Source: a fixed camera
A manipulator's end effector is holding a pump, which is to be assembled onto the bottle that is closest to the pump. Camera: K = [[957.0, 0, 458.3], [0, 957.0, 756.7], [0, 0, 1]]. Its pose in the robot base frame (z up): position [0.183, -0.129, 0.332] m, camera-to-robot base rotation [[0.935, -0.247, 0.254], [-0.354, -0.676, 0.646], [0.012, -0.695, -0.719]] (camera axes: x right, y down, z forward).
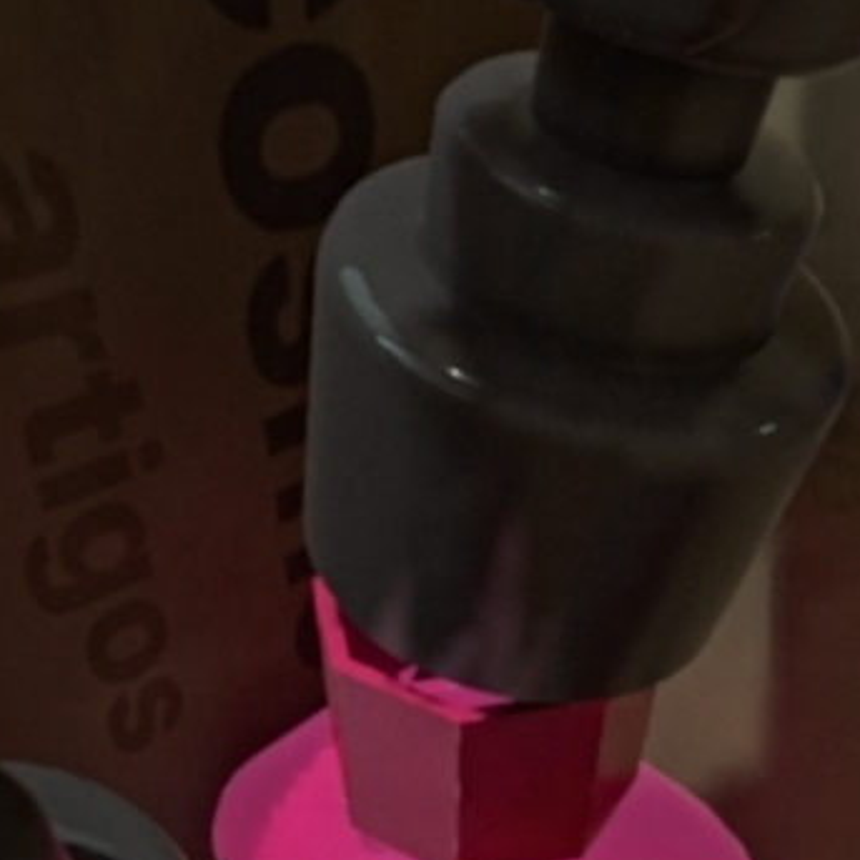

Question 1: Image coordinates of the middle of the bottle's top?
[488, 598]
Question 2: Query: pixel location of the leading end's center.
[520, 536]
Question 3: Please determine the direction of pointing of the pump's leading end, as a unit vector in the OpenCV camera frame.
[-0.17, 0.58, 0.80]
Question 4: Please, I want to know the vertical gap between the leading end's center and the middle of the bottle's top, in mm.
3.9 mm
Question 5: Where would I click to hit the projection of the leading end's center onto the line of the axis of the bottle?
[490, 559]
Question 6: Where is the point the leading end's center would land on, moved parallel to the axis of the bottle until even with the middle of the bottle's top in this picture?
[517, 575]
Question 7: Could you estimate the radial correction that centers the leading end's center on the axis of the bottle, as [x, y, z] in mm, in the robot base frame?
[-3.5, -2.2, 0.0]
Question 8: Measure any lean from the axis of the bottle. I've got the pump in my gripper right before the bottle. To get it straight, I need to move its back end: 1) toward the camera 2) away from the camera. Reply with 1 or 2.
2
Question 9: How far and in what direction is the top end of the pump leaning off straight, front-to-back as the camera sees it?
7.4° toward the camera
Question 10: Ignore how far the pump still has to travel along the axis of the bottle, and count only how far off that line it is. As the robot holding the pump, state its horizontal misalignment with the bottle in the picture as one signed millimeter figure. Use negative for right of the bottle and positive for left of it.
-2.3 mm
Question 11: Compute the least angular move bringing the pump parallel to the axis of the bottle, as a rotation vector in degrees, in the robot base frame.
[-11, -6, 0]
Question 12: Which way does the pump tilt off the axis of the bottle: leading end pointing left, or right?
Left
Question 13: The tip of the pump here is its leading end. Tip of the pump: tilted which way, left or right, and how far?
9.6° to the left
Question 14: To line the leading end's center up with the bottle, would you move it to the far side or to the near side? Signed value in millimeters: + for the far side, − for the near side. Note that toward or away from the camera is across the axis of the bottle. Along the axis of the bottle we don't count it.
-3.5
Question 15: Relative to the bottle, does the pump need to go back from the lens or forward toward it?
Forward toward the lens, 3.5 mm.
